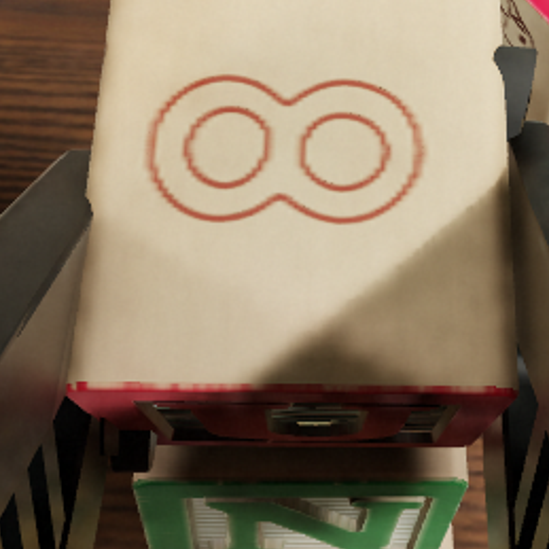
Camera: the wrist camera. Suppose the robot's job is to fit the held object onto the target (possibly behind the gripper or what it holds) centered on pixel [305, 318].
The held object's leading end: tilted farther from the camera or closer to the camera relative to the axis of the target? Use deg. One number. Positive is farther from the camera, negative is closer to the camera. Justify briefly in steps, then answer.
If it were straight, the held object would be seen about 26° from end-on
It's seen about 14° from end-on
Its back end leans 26 - 14 = 12° closer to the camera, so its leading end points farther from the camera
Answer: 12
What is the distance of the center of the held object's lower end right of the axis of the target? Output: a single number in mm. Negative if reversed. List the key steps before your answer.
Leading end at [305, 272], target at [305, 318]
Gap along the axis ≈ 6.1 mm
Pushed straight on, it lands at [303, 300]
Its miss has a component of 3.9 px left
Scale that way ≈ 10.52 px/mm
Offset = 3.9 / 10.52 = 0.4 mm
Answer: -0.4
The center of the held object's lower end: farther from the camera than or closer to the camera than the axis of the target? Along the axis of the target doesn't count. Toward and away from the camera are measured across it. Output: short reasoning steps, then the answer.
Leading end at [305, 272], target at [305, 318]
Gap along the axis ≈ 6.1 mm
Pushed straight on, it lands at [303, 300]
Its miss has a component of 17.1 px farther from the camera
Scale that way ≈ 10.0 px/mm
Offset = 17.1 / 10.0 = 1.7 mm
Answer: Farther
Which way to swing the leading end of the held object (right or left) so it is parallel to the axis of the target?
Left
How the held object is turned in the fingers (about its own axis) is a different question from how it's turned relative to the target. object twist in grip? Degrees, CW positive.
+2°
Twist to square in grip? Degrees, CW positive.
-2°
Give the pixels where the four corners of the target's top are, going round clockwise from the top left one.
[164, 174], [448, 180], [470, 485], [131, 486]
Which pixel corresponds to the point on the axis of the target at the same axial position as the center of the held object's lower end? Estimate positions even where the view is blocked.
[308, 290]
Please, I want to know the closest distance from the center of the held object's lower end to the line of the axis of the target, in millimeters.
1.7
